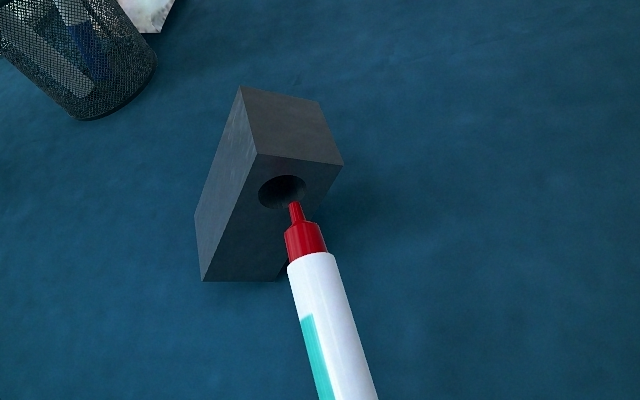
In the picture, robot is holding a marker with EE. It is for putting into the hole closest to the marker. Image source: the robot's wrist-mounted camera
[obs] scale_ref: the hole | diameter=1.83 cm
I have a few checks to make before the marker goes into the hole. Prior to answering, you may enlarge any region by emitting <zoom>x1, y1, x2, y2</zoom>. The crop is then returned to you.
<zoom>160, 160, 390, 390</zoom>
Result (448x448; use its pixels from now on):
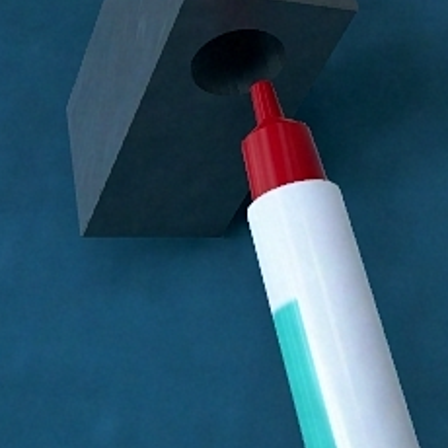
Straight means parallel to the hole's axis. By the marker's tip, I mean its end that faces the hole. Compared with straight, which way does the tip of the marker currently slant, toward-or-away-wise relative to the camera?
Toward the camera
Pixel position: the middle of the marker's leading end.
(261, 85)
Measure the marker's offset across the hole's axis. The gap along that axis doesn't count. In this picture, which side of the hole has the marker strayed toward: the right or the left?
It has strayed toward the right.
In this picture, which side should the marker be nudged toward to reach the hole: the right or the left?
It should be nudged toward the left.
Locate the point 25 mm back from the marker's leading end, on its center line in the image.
(295, 210)
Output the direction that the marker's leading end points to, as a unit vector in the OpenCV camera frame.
[-0.26, -0.85, 0.46]
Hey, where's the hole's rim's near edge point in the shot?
(228, 31)
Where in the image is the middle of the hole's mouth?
(238, 63)
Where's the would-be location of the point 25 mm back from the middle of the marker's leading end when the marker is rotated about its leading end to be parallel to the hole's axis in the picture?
(294, 197)
